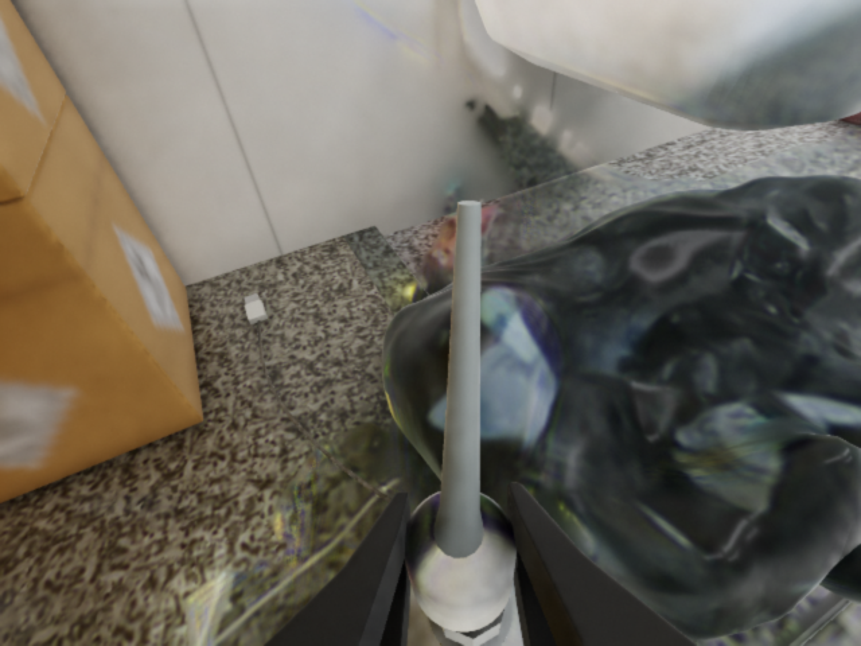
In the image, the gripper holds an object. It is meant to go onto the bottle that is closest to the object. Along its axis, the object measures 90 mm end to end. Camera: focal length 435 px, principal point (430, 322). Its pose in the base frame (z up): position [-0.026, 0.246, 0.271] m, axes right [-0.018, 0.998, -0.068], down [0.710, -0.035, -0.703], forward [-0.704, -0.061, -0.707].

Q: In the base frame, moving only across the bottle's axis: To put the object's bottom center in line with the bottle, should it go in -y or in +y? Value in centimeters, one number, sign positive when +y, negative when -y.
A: 0.2
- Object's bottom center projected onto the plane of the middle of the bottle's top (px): (461, 580)

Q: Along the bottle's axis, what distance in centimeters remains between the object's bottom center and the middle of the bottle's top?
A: Unclear from nearly end-on: roughly 0 to 1.3 cm. A side view would help.
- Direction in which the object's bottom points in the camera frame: [0.07, 0.74, 0.66]

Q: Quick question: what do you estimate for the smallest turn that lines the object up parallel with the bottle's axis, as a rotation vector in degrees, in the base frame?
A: [0, 3, 0]
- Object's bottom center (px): (461, 571)
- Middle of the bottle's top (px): (469, 591)
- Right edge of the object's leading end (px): (512, 570)

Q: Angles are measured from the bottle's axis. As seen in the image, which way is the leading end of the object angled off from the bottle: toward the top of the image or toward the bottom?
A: bottom

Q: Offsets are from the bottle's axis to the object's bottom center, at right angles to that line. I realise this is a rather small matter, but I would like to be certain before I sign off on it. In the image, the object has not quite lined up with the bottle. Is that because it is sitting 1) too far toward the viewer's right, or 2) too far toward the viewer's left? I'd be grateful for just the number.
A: 2

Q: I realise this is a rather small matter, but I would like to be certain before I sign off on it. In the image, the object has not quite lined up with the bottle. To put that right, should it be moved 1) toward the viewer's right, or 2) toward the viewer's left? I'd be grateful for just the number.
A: 1

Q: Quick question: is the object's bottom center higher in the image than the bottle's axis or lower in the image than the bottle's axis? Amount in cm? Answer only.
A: Higher, 0.3 cm

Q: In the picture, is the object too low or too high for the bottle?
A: It's too high in the picture.

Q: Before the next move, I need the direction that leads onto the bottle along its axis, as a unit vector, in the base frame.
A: [0.00, 0.00, -1.00]
